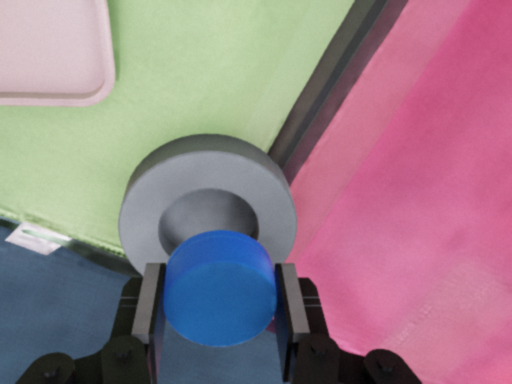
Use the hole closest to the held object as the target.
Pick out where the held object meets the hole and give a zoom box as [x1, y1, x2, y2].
[110, 140, 350, 380]
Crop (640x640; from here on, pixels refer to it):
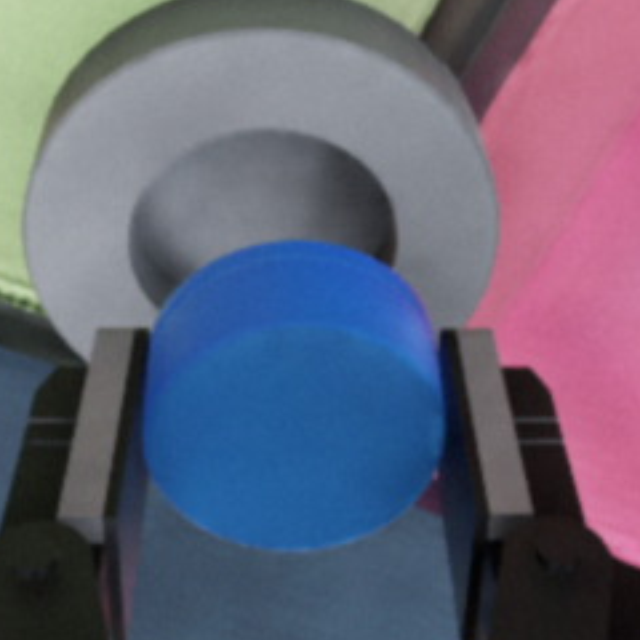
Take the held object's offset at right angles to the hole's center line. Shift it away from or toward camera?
Away
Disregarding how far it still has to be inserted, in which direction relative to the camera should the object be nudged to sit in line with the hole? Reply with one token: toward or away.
away
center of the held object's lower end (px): [293, 354]
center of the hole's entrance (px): [264, 244]
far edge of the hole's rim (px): [267, 350]
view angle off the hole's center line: 35°
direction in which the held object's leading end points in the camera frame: [-0.08, -0.50, 0.86]
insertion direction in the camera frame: [-0.08, -0.51, 0.86]
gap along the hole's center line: 30.3 mm
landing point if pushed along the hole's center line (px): [289, 233]
